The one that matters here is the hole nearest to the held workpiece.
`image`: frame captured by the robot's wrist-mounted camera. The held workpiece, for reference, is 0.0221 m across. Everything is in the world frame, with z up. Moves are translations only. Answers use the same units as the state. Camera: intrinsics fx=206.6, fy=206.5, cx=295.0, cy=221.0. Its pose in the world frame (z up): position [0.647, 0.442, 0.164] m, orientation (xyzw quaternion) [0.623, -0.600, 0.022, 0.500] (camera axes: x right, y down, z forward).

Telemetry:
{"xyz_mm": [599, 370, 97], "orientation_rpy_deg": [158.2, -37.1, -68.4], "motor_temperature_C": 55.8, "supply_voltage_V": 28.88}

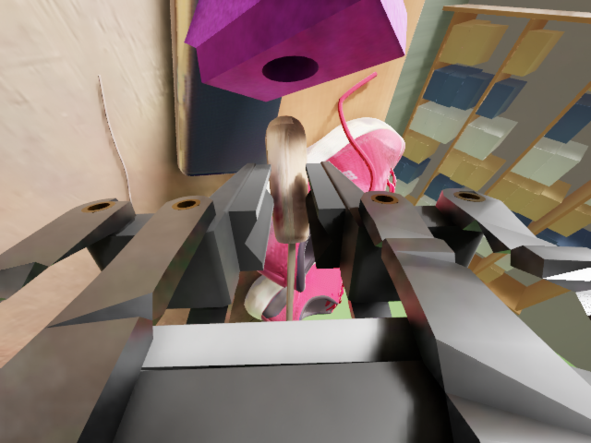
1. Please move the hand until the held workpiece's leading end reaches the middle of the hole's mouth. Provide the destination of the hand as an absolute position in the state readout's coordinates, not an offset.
[620, 370, 93]
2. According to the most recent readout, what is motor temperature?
55.8 C
